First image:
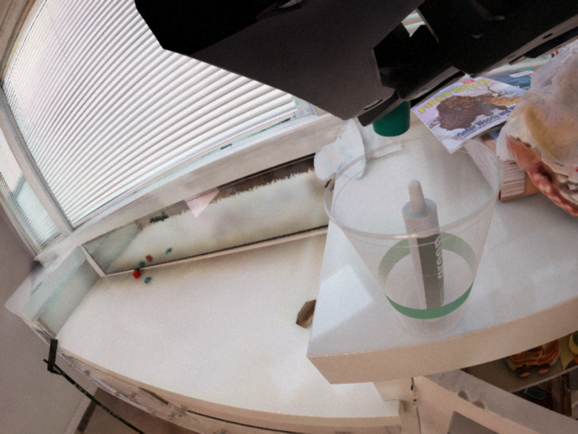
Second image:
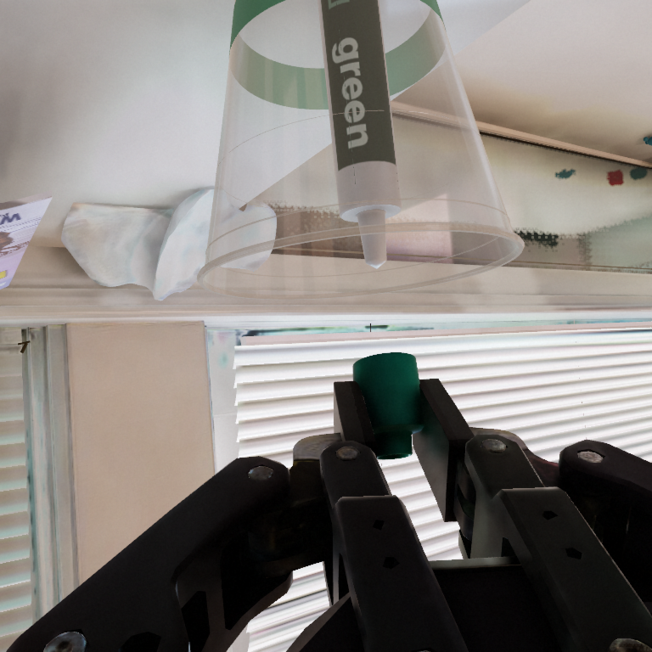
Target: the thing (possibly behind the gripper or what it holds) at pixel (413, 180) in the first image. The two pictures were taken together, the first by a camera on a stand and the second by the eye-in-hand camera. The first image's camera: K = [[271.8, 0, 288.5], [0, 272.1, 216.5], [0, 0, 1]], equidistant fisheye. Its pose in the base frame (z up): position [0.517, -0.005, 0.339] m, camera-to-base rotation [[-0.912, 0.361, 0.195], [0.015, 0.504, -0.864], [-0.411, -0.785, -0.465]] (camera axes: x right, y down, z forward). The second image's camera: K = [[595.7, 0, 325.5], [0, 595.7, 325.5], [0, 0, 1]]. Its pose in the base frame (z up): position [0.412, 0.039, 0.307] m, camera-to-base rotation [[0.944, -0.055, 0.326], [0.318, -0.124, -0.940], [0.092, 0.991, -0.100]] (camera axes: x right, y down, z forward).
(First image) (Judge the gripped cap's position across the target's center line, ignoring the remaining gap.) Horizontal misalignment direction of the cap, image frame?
left
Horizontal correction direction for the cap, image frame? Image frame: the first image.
right
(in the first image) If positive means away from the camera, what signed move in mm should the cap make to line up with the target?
-4 mm
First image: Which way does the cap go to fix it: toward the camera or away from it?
Toward the camera, 4 mm.
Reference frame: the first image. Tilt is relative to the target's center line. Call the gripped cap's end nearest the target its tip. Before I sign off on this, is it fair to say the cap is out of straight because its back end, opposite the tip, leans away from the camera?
No
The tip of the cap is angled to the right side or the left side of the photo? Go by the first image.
It is angled to the left side.
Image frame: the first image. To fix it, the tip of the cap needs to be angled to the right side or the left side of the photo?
It needs to be angled to the right side.
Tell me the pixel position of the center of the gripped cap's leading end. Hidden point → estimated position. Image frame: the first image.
[392, 126]
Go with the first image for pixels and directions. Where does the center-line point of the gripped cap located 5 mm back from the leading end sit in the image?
[391, 116]
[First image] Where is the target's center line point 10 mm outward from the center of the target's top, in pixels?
[408, 161]
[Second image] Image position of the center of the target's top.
[376, 266]
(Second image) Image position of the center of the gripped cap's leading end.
[383, 361]
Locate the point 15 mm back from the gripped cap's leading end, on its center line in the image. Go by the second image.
[388, 412]
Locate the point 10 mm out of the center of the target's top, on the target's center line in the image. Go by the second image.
[380, 301]
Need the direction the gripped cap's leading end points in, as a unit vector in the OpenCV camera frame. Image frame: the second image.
[-0.06, -0.93, 0.36]
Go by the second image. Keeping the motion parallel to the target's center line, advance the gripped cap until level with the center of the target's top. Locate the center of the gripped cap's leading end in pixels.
[374, 270]
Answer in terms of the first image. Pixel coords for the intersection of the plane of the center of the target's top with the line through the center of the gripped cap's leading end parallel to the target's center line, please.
[405, 177]
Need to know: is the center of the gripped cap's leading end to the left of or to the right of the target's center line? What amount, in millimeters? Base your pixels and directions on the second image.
1 mm left
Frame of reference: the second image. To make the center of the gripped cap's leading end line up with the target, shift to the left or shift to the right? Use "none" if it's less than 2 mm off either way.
none
